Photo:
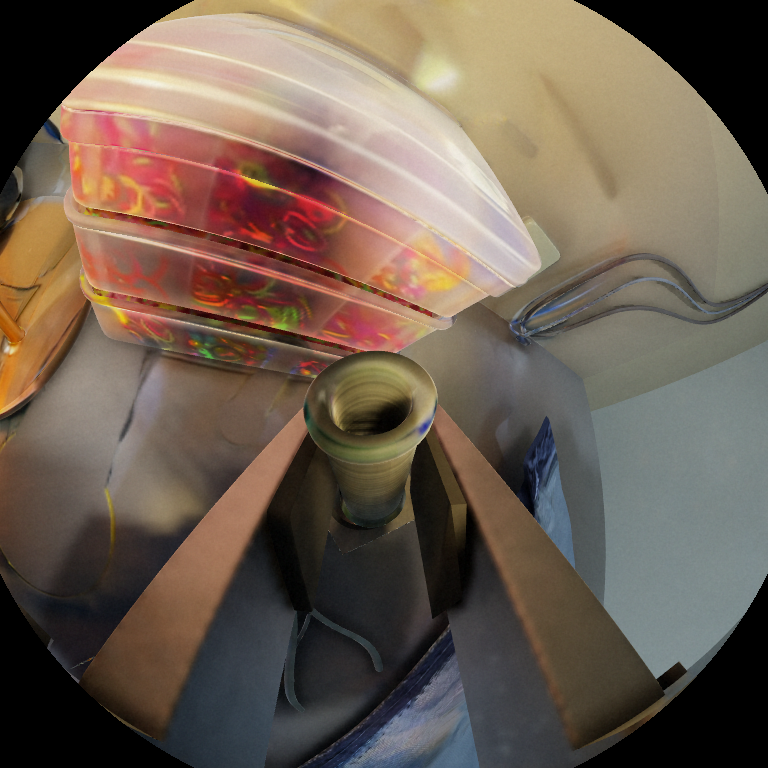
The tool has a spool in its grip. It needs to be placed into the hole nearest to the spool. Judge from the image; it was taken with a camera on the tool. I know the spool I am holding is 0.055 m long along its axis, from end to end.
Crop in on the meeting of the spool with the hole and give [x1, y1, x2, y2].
[210, 360, 550, 700]
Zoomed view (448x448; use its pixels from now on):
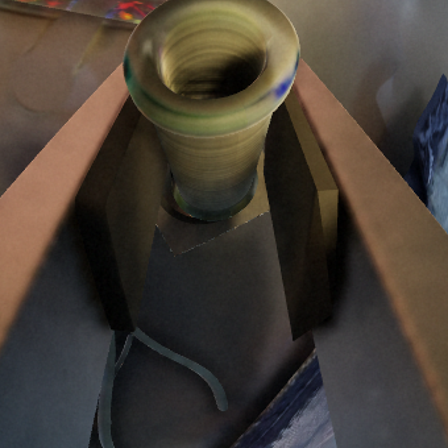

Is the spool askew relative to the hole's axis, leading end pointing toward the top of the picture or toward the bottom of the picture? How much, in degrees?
21 degrees down

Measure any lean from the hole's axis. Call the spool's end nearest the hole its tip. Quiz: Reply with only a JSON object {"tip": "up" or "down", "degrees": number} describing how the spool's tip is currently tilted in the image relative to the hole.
{"tip": "down", "degrees": 21}

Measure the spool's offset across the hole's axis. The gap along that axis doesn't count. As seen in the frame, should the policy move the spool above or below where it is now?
Below

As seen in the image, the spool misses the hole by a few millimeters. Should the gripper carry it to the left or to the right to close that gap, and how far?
To the left, 3 mm

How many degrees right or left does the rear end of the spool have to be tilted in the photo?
4° right.

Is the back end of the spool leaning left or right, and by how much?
Left, 4°
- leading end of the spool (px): [214, 181]
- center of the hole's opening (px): [202, 179]
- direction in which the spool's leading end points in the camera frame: [0.00, 0.58, 0.82]
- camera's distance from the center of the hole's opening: 10.2 cm
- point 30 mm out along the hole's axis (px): [203, 201]

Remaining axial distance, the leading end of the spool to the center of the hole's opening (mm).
Unclear from nearly end-on: probably 1 to 12 mm. A side view would settle it.
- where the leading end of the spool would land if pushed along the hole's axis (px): [213, 176]
